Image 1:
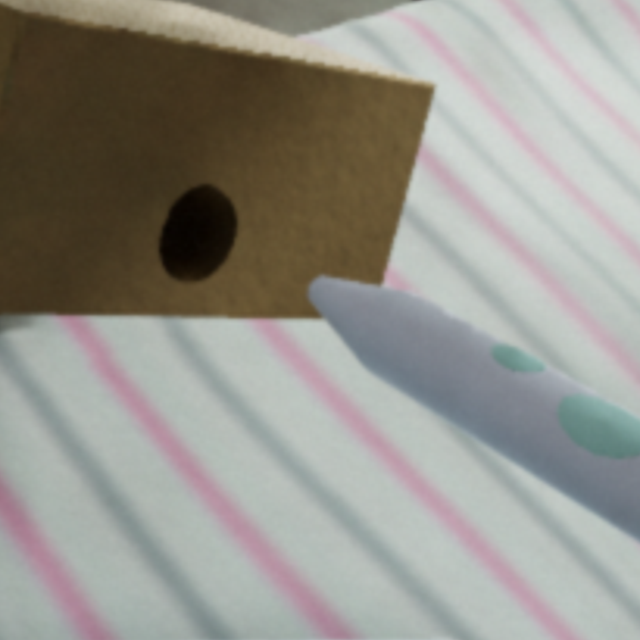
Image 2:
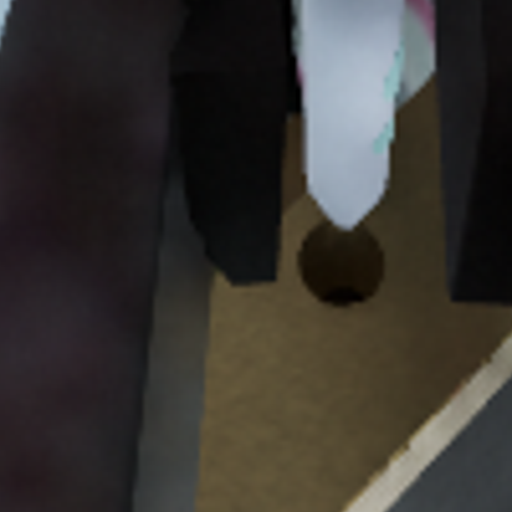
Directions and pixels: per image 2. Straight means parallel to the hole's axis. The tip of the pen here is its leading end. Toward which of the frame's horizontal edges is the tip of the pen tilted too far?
Toward the bottom edge

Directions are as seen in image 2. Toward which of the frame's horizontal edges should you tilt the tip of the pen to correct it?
Toward the top edge

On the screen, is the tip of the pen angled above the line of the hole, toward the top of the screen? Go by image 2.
No

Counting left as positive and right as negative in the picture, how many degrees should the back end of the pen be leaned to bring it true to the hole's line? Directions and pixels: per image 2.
2°

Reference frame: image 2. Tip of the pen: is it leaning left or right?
Left.

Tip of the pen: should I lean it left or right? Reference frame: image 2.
Right.
